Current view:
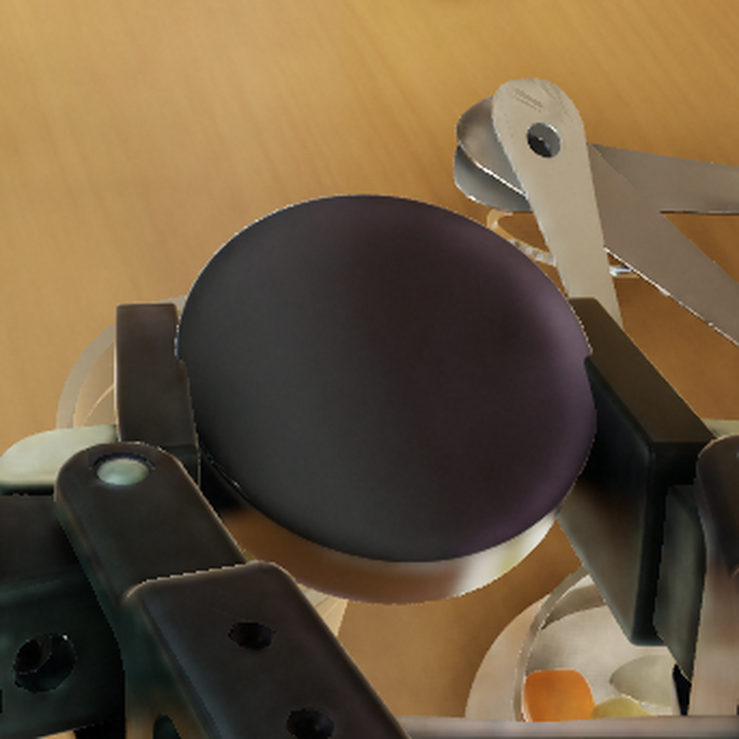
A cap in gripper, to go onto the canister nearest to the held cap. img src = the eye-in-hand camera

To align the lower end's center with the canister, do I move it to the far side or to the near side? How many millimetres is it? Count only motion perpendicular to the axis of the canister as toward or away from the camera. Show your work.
Lower end at (368,412), canister at (215,427)
Gap along the axis ≈ 11.1 mm
Pushed straight on, it lands at (356,458)
Its miss has a component of 0.5 px to the near side
Scale that way ≈ 7.51 px/mm
Offset = 0.5 / 7.51 = 0.1 mm
=> 0.1 mm to the far side
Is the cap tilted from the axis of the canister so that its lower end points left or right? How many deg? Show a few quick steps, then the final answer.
Lower end at (368,412)
10 mm back along its center line: (381,368)
If it were straight, that would be at (380,367)
The difference has a component of 0.6 px right
At about 9.69 px/mm, that's 0.6 / 9.69 = 0.1 mm
Its top leans asin(0.1 / 10) = 1° that way, so its lower end points left
=> 1° left
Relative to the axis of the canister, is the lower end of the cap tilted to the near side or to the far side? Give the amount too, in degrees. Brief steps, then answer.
Lower end at (368,412)
10 mm back along its center line: (381,368)
If it were straight, that would be at (380,367)
The difference has a component of 0.8 px to the near side
At about 8.08 px/mm, that's 0.8 / 8.08 = 0.1 mm
Its top leans asin(0.1 / 10) = 1° that way, so its lower end points to the far side
=> 1° to the far side
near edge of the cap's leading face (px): (341,600)
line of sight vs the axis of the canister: 28°
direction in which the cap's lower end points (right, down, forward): [0.04, 0.61, 0.79]
